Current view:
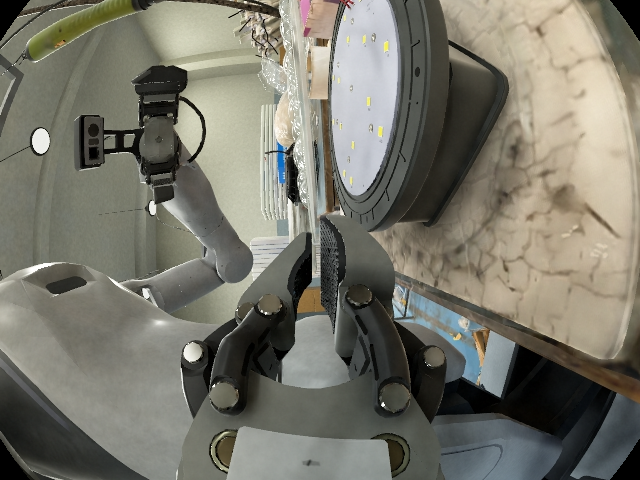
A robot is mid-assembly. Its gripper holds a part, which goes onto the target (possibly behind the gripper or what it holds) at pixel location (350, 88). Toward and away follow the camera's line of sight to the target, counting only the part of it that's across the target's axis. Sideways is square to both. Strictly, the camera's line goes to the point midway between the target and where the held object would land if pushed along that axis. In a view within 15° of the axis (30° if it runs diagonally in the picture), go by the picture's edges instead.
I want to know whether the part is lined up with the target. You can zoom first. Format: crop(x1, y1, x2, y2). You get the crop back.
crop(150, 0, 520, 370)
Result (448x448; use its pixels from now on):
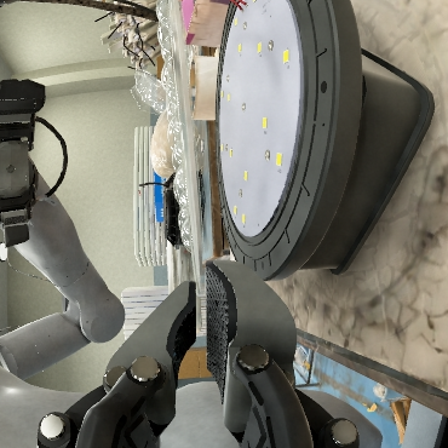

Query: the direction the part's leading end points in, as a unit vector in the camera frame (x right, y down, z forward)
[0.99, -0.12, 0.03]

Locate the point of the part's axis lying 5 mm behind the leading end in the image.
[175, 120]

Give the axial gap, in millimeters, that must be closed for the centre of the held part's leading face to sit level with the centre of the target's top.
33.9 mm

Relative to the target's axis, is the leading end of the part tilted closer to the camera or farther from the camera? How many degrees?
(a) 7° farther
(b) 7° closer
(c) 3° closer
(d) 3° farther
c

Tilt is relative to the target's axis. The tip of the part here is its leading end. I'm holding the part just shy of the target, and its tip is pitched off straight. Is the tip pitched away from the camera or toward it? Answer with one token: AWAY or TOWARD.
TOWARD

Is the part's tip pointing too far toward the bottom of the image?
No

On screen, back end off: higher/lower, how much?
Lower, 6°

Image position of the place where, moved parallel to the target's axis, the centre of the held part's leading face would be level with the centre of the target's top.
[242, 121]

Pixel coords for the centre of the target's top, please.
[242, 107]

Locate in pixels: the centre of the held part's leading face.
[184, 119]
